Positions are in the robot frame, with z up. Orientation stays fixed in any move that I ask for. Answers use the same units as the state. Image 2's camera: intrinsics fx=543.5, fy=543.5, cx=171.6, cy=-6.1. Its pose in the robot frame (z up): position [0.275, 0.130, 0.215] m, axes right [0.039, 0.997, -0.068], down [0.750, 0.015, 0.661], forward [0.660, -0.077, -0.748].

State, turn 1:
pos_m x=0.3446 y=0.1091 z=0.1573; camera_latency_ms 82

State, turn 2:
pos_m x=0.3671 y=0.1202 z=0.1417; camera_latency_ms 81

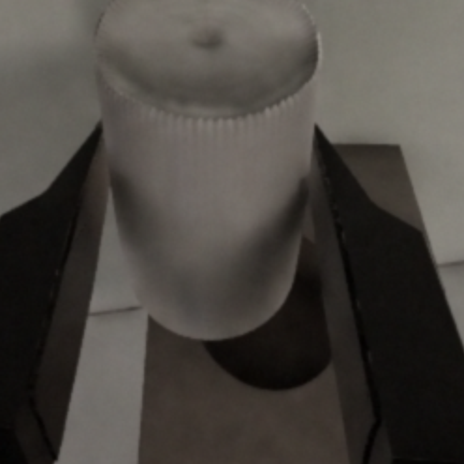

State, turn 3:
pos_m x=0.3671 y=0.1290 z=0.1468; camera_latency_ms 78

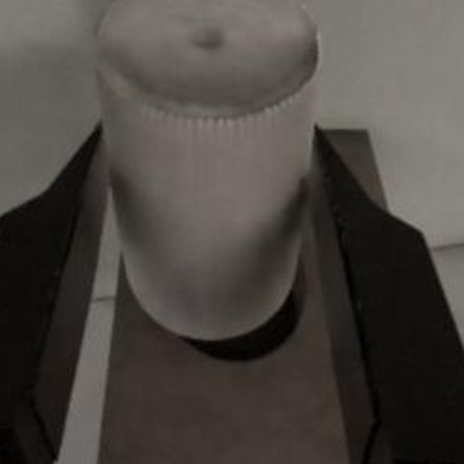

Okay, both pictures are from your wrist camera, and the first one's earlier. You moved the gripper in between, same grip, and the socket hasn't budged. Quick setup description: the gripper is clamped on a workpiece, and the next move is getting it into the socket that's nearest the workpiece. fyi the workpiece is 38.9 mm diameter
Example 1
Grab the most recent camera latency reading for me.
78 ms
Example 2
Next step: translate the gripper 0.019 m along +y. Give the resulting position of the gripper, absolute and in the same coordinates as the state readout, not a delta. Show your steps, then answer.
Now at x=0.3671 y=0.1290 z=0.1468
Move by x=0.0000 y=0.0190 z=0.0000
x: 0.3671 + 0.0000 = 0.3671
y: 0.1290 + 0.0190 = 0.1480
z: 0.1468 + 0.0000 = 0.1468
Answer: x=0.3671 y=0.1480 z=0.1468
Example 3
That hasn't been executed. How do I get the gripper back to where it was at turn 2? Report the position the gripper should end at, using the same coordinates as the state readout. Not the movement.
x=0.3671 y=0.1202 z=0.1417
